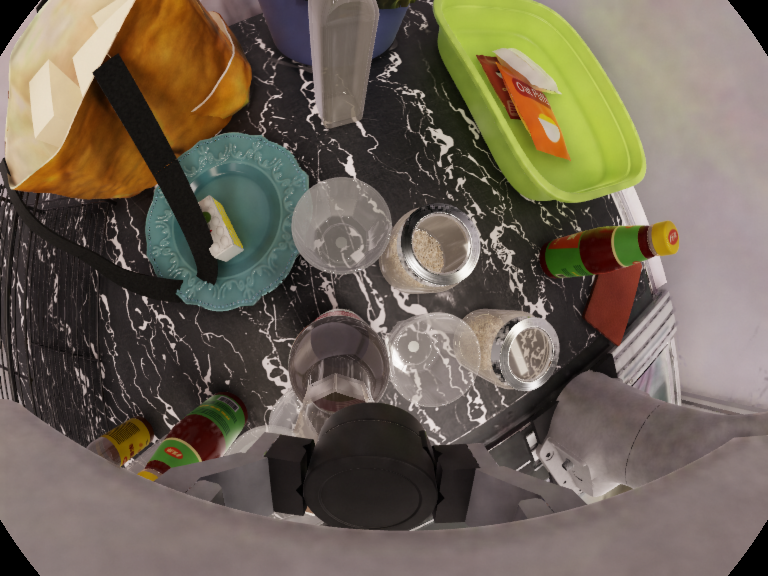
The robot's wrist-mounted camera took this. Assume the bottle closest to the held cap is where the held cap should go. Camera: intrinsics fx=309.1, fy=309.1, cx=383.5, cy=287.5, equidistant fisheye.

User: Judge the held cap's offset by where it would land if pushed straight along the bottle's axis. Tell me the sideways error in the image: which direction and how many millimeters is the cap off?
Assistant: Right, 10.1 mm
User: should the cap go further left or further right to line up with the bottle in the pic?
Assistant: further left
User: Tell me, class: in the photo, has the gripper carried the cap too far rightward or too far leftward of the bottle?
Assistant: It has carried it too far rightward.
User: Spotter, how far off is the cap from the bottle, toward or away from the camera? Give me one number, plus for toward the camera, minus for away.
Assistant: -3.5 mm
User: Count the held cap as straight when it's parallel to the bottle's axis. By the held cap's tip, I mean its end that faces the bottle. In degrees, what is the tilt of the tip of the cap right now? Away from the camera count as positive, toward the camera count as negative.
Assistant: -12°
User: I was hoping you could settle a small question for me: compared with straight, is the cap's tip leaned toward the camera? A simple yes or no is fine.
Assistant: Yes
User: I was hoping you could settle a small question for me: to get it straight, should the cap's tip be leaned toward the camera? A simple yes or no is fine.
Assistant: No
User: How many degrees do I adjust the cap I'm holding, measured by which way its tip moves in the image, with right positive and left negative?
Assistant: -9°
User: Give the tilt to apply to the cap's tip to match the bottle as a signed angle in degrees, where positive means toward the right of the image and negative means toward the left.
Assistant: -9°
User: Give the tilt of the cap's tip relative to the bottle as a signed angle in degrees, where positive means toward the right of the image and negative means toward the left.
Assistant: +9°
